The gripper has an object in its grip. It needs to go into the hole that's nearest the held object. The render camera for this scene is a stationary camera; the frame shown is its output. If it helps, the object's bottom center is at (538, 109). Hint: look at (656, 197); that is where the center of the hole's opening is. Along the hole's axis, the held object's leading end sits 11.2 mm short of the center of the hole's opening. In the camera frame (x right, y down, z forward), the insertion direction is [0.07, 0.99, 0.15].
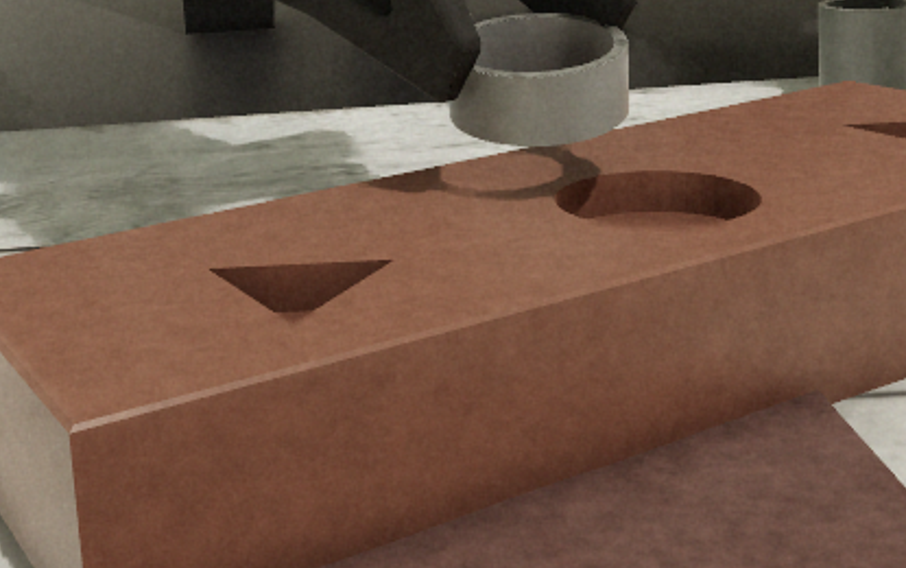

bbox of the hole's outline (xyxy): [554, 170, 761, 227]
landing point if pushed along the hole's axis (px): (541, 179)
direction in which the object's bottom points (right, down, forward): [0.11, 0.94, 0.33]
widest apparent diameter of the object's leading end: 179 px
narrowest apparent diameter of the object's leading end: 70 px
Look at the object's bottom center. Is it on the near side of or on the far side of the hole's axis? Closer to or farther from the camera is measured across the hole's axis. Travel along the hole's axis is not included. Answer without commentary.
far side
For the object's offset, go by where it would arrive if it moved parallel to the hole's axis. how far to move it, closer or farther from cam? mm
closer, 10.3 mm
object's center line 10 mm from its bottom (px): (535, 49)
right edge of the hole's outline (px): (761, 196)
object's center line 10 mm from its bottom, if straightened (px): (535, 45)
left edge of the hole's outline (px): (554, 198)
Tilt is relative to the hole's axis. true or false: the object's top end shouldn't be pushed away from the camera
false
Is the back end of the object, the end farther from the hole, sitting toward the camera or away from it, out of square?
Toward the camera
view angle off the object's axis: 67°
